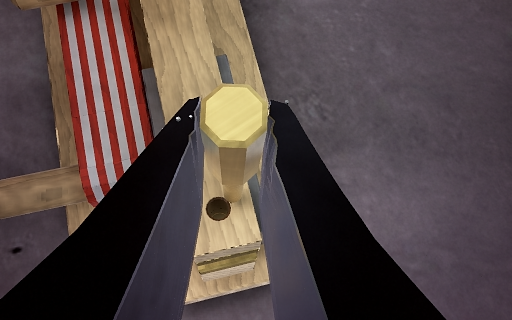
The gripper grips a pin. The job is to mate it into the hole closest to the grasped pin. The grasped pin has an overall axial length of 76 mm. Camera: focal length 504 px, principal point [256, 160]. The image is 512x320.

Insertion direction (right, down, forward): [-0.05, 0.34, 0.94]
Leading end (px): [232, 193]
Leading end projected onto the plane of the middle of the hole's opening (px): [232, 194]
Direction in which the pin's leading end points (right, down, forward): [-0.05, 0.24, 0.97]
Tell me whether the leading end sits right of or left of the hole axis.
Right
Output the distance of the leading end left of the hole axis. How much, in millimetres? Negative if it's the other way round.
-5
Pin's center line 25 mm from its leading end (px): [233, 177]
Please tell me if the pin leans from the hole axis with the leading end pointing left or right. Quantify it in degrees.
0.3° right
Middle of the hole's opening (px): [218, 208]
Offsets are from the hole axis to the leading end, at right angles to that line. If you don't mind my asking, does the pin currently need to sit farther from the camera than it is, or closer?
closer
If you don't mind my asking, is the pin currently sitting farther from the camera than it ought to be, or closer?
farther
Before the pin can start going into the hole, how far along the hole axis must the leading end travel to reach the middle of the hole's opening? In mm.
Can't tell exactly from nearly end-on: probably 0 to 7 mm. A look from the side would help.
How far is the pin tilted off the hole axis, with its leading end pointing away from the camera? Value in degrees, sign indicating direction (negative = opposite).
6.0
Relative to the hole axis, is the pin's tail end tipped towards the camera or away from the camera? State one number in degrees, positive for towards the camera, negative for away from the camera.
6.0
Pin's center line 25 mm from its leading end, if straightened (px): [233, 167]
